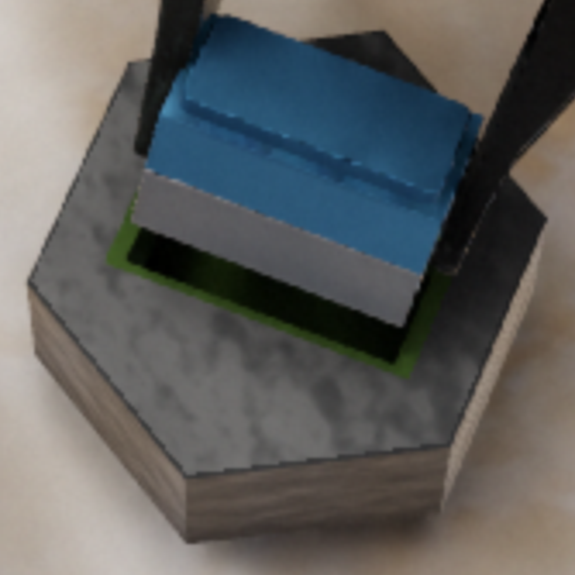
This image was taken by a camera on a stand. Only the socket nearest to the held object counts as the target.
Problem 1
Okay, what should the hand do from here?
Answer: Tilt the held object's back end 10° to the left and 16° nearer to the camera, pivoting on its bottom. Roll it 2° clockwise, as seen from its back end. Move the held object 0.002 m nearer to the camera. Then push it straight in.

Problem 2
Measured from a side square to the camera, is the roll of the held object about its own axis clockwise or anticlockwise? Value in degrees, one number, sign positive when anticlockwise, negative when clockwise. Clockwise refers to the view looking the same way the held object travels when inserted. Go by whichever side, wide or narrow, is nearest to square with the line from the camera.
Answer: -4

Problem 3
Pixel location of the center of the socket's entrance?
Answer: (286, 249)

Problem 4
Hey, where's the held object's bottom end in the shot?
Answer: (288, 223)

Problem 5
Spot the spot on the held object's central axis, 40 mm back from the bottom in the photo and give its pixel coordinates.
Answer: (324, 110)

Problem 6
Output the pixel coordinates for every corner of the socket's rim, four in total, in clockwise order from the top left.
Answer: (181, 137), (448, 238), (394, 364), (124, 261)

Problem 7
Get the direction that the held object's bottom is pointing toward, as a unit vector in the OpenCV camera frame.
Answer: [-0.13, 0.57, 0.81]

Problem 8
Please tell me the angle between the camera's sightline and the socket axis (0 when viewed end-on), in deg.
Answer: 22°

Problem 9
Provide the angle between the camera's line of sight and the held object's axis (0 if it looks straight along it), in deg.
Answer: 39°

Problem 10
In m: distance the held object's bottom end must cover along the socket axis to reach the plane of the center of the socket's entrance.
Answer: 0.012 m

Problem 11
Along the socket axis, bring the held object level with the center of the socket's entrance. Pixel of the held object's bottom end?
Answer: (287, 243)
